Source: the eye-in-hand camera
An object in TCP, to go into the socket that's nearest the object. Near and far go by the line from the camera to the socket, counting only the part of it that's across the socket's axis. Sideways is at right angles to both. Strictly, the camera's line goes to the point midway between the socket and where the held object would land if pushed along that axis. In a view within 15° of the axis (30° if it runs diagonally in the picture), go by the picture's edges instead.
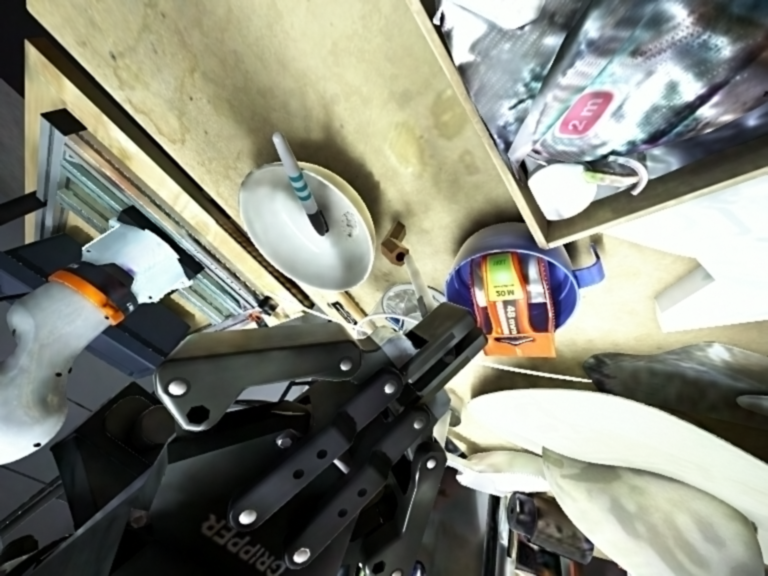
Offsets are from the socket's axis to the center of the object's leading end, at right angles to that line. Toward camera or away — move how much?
2.0 mm toward the camera.
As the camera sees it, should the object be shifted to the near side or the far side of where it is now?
the near side
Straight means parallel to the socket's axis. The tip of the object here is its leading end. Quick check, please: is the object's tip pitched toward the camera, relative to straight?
No
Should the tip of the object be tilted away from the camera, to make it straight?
No
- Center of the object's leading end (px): [408, 259]
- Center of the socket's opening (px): [400, 256]
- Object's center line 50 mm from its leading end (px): [416, 278]
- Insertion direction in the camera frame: [-0.35, -0.45, 0.82]
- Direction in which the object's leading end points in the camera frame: [-0.03, -0.37, 0.93]
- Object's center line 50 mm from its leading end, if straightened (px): [437, 284]
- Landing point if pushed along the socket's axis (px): [404, 255]
